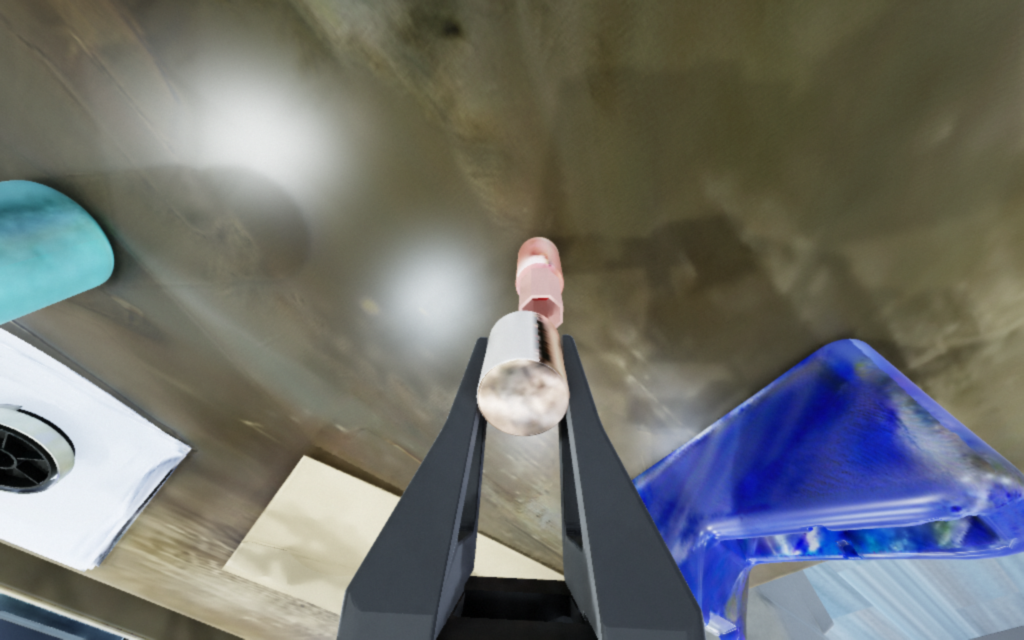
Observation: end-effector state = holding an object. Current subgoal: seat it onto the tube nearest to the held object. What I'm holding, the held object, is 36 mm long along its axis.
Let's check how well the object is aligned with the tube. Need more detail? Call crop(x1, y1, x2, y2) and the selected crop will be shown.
crop(400, 200, 660, 460)
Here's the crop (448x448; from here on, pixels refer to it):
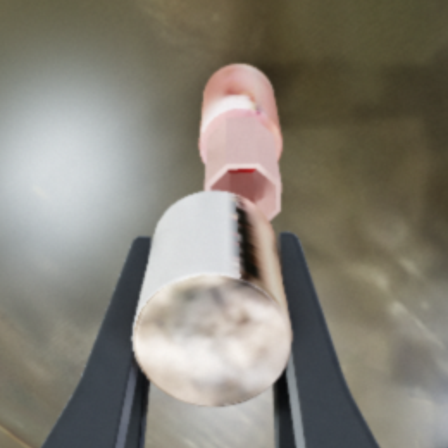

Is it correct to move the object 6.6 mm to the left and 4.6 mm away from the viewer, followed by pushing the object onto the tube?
Not yet. That move goes the wrong way. Tilt the object's back end 6.2° away from the viewer, pivoting on its leading end. Move the object 6.6 mm to the right and 4.6 mm away from the viewer. Then guide it straight on.

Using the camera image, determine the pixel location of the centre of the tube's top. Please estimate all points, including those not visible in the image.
(242, 198)

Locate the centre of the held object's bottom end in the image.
(214, 246)

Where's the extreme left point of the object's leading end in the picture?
(153, 246)

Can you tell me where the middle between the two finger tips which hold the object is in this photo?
(213, 244)

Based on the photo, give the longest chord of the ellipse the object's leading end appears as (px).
123 px

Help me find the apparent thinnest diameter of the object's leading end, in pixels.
110 px

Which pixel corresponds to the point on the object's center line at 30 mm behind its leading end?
(212, 325)

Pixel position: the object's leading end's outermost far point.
(215, 299)

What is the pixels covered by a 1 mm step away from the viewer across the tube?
3.4

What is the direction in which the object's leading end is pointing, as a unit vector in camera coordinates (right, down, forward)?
[0.04, -0.39, 0.92]

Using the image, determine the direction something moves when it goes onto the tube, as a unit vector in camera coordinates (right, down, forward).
[0.05, -0.48, 0.87]

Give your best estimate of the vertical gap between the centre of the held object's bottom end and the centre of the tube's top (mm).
30.2 mm

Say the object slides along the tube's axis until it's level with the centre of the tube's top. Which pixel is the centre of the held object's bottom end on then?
(216, 182)

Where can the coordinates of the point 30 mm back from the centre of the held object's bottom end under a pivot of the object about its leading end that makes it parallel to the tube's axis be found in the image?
(210, 340)
